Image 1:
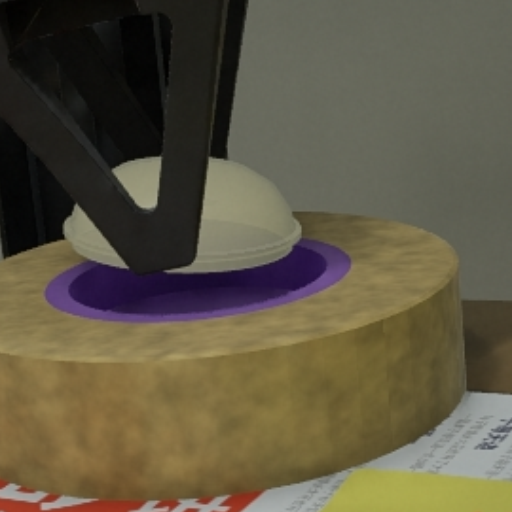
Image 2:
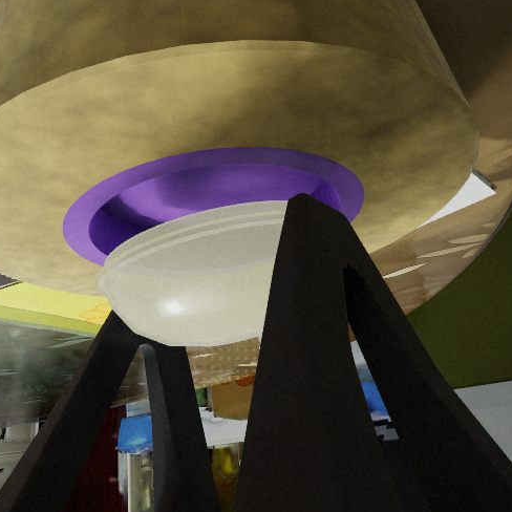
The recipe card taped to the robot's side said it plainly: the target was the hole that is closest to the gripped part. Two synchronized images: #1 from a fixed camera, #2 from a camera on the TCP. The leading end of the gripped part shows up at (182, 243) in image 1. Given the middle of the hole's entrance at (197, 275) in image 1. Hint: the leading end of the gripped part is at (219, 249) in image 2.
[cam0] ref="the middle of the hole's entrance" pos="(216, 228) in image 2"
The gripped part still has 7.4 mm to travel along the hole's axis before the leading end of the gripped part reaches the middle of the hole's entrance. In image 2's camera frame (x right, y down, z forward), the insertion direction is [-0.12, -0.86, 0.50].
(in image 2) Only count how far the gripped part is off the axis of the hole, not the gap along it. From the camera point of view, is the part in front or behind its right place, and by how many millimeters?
In front, 4.8 mm
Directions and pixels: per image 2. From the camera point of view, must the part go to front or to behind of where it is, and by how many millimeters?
To behind, 4.8 mm
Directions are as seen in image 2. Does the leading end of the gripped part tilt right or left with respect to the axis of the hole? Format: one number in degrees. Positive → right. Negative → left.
-5
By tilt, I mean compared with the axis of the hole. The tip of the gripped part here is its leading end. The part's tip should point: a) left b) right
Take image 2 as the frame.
b
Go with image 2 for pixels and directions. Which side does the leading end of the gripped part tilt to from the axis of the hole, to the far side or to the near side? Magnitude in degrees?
4° to the near side
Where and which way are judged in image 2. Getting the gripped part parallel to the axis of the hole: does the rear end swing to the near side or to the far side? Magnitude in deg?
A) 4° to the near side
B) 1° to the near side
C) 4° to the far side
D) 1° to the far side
A
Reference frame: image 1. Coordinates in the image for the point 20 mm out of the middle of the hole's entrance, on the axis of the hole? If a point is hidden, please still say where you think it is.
(188, 195)
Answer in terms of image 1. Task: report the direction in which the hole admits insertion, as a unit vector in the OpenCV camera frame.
[0.10, 0.96, 0.27]
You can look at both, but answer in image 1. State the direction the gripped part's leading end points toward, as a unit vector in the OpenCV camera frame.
[-0.01, 0.96, 0.28]
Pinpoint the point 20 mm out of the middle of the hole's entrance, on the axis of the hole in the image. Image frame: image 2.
(226, 307)
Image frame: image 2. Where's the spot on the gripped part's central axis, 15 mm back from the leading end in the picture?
(233, 312)
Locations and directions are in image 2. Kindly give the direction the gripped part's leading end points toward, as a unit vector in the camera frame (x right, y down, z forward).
[-0.21, -0.88, 0.43]
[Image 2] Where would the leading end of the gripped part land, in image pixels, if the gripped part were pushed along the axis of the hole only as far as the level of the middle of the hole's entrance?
(216, 221)
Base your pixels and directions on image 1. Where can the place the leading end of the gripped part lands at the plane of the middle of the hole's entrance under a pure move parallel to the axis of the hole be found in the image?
(185, 272)
